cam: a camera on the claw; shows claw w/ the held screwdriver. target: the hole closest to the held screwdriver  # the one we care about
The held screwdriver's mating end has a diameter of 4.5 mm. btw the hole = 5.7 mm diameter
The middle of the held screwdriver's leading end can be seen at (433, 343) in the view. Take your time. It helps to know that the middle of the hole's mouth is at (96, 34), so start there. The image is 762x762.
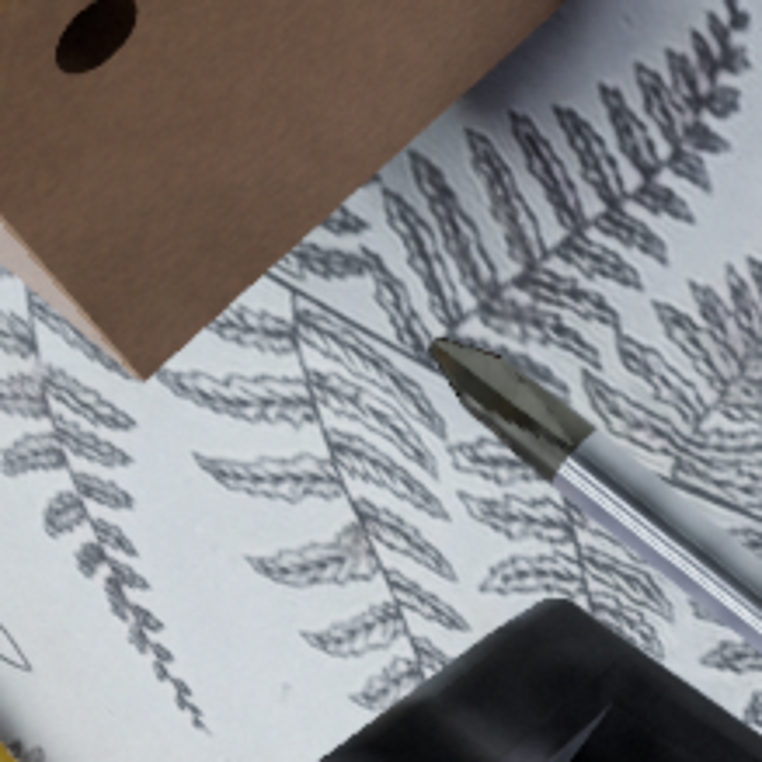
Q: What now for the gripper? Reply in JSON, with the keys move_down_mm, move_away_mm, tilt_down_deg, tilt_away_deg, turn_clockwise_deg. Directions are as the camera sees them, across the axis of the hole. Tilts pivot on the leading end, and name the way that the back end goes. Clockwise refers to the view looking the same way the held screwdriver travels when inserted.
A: {"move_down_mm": -0.4, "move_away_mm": -0.5, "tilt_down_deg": 3, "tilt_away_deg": -3, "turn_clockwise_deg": 0}
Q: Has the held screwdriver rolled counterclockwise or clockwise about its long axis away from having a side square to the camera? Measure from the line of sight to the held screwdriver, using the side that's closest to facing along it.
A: clockwise
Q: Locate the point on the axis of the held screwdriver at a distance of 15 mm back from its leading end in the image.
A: (648, 515)
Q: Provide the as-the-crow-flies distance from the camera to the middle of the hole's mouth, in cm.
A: 14.7 cm
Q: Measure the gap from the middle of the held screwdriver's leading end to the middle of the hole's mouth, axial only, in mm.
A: 23.1
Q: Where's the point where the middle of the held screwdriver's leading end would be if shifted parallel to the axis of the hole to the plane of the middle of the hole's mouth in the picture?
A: (96, 42)
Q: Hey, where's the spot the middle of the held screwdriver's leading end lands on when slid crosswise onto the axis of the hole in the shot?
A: (435, 336)
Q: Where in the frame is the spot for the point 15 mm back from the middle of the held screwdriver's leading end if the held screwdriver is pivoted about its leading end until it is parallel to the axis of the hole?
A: (637, 524)
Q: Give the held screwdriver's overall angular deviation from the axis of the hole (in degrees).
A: 5
